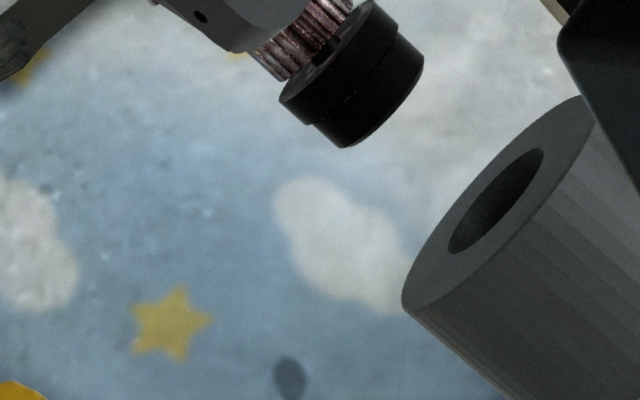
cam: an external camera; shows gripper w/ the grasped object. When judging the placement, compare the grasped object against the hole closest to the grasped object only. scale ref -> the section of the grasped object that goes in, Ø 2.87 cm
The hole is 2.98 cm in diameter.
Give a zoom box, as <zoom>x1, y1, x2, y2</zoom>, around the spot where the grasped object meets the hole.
<zoom>220, 0, 590, 370</zoom>
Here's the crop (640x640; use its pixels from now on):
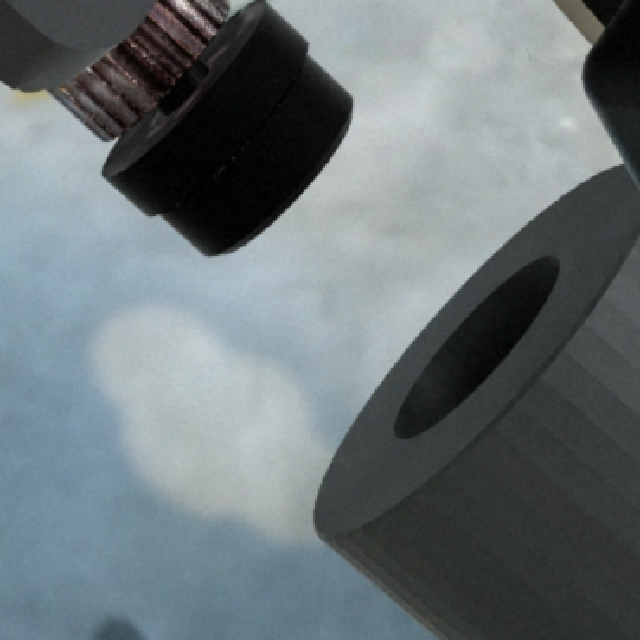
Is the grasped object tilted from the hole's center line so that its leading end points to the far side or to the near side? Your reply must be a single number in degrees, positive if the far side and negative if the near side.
4
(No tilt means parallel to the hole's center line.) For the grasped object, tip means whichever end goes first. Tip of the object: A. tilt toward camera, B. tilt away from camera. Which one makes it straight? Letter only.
A
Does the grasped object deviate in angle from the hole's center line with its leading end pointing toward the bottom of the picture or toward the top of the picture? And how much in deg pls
1° down
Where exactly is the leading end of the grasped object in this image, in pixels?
[284, 181]
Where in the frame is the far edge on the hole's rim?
[455, 329]
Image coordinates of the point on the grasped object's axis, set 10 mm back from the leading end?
[224, 126]
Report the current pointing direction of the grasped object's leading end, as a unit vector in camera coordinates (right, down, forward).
[0.73, 0.65, 0.22]
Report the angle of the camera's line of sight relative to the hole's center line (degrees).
77
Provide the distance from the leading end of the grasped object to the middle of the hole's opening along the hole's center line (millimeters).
31.6
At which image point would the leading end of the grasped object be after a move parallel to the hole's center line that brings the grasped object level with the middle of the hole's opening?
[474, 349]
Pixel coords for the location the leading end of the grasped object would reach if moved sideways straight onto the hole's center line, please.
[285, 179]
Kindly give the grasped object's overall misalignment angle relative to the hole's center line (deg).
4
